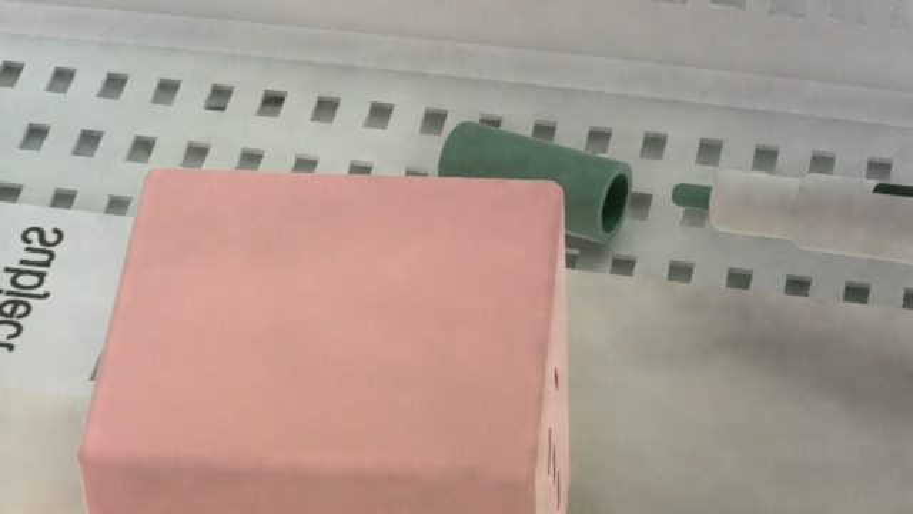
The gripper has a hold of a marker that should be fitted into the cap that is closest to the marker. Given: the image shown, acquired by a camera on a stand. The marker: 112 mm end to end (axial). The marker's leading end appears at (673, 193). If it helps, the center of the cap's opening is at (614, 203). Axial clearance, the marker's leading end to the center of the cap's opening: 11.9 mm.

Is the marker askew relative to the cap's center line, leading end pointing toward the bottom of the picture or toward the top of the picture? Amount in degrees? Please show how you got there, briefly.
Leading end at (673, 193)
30 mm back along its center line: (848, 216)
If it were straight, that would be at (846, 240)
The difference has a component of 24.0 px toward the top of the picture
At about 6.36 px/mm, that's 24.0 / 6.36 = 3.8 mm
Its back end leans asin(3.8 / 30) = 7° that way, so its leading end points toward the bottom of the picture
Answer: 7° down
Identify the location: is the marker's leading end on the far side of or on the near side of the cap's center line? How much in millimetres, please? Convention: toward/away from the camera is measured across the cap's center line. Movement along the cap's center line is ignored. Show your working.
Leading end at (673, 193), cap at (614, 203)
Gap along the axis ≈ 11.9 mm
Pushed straight in, it lands at (606, 175)
Its miss has a component of 15.2 px to the near side
Scale that way ≈ 2.13 px/mm
Offset = 15.2 / 2.13 = 7.1 mm
Answer: 7.1 mm to the near side
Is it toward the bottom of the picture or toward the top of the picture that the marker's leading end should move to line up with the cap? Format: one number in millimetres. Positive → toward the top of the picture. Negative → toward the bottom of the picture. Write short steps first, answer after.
Leading end at (673, 193), cap at (614, 203)
Gap along the axis ≈ 11.9 mm
Pushed straight in, it lands at (606, 175)
Its miss has a component of 24.2 px toward the top of the picture
Scale that way ≈ 6.12 px/mm
Offset = 24.2 / 6.12 = 4.0 mm
Answer: -4.0
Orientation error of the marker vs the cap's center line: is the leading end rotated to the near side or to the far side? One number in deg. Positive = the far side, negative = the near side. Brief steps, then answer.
If it were straight, the marker would be seen about 71° from end-on
It's seen about 67° from end-on
Its back end leans 71 - 67 = 4° to the near side, so its leading end points to the far side
Answer: 4
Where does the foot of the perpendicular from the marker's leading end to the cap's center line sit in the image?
(680, 221)
